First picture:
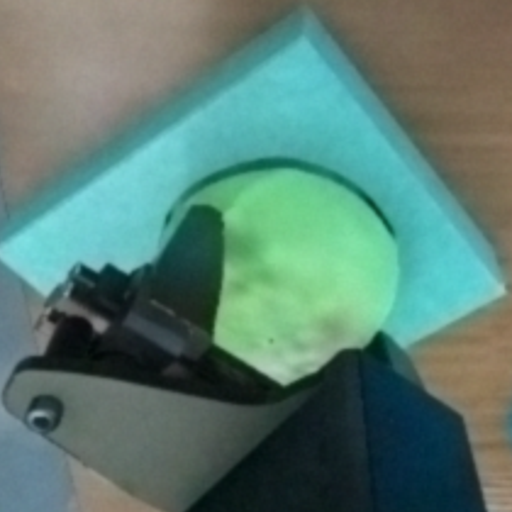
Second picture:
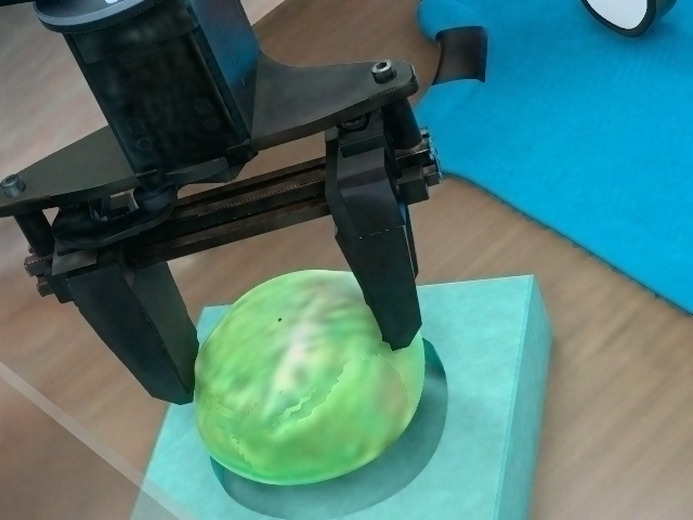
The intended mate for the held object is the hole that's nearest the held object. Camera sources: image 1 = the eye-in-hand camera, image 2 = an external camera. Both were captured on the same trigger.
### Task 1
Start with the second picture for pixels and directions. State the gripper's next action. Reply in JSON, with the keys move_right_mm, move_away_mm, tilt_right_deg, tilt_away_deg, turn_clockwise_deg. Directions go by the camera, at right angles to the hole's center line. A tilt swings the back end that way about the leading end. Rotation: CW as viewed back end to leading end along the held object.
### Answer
{"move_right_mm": 0.5, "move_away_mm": -3.6, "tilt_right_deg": 1, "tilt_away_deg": 0, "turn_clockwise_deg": 0}
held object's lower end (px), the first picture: (278, 269)
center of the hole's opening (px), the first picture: (276, 263)
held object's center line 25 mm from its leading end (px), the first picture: (270, 333)
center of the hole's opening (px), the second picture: (329, 417)
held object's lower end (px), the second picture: (314, 391)
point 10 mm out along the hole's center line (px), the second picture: (317, 392)
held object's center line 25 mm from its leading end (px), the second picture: (280, 325)
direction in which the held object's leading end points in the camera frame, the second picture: [0.33, 0.70, 0.63]
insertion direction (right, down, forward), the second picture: [0.31, 0.71, 0.63]
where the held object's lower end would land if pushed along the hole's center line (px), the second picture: (323, 410)
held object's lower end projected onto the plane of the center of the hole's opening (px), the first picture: (279, 253)

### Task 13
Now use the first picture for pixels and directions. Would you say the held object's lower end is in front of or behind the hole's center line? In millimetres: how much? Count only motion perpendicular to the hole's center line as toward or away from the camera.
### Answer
in front, 4 mm

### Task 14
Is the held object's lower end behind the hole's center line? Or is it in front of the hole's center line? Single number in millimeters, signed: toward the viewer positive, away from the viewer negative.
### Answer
4

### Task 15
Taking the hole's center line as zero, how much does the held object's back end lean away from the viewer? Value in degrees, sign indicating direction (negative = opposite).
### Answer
0
